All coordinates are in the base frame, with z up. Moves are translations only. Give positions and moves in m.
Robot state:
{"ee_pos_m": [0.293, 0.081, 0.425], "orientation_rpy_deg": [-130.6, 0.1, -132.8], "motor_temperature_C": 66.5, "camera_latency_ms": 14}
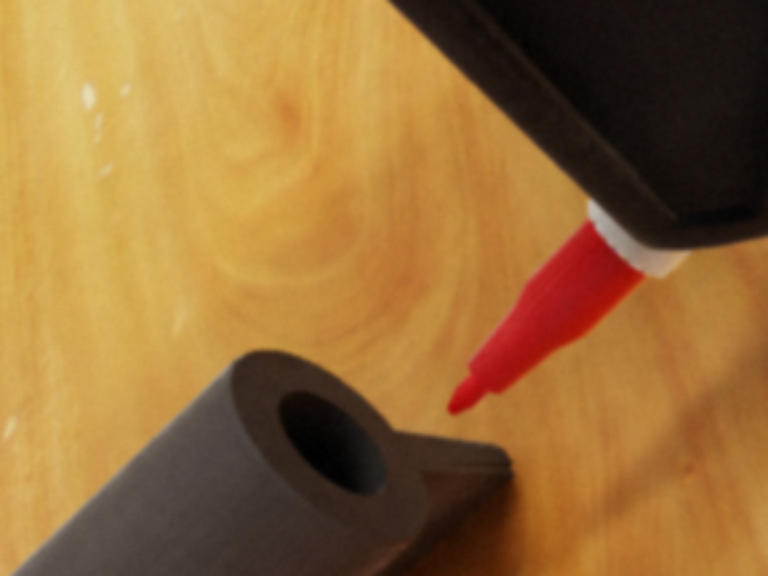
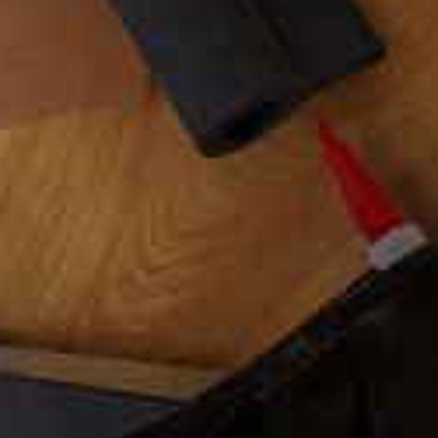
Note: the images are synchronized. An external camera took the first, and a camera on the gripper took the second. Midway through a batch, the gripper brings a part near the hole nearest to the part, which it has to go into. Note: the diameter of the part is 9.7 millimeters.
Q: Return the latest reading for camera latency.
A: 14 ms
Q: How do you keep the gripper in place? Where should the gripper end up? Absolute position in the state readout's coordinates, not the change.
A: [0.293, 0.081, 0.425]
